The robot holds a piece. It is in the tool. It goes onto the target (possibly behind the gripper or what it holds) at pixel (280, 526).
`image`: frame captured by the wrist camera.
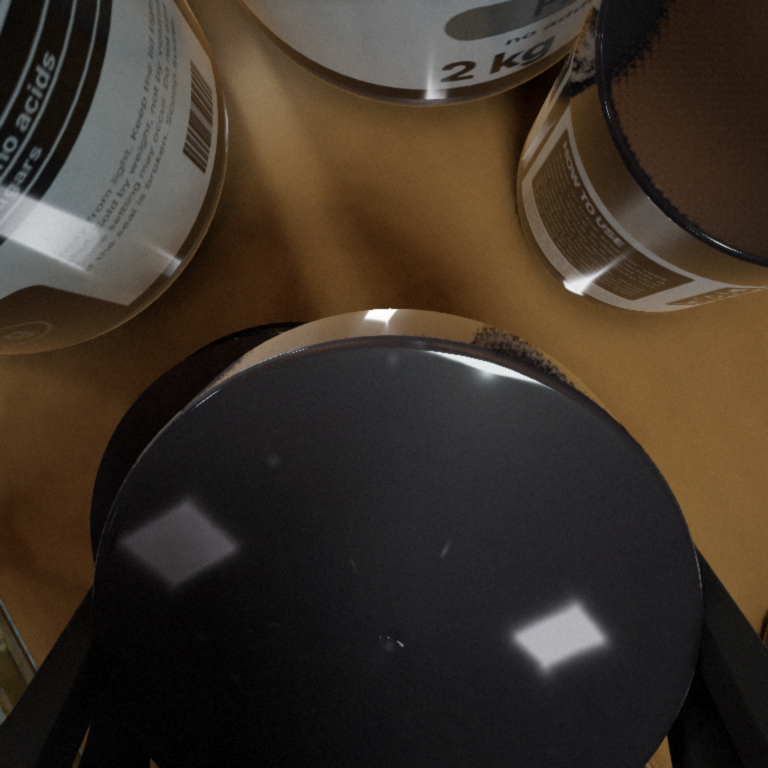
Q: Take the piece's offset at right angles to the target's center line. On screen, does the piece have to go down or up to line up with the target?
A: Up
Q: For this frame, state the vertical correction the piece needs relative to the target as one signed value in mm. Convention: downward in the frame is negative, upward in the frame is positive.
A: +0.8 mm
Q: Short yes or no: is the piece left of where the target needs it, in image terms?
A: No
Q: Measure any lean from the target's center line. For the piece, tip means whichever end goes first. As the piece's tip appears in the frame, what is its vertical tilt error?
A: Tip tilted up
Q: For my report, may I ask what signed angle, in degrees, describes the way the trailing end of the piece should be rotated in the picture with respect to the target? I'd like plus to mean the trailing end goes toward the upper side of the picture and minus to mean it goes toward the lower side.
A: +14°
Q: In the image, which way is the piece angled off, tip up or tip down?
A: Tip up
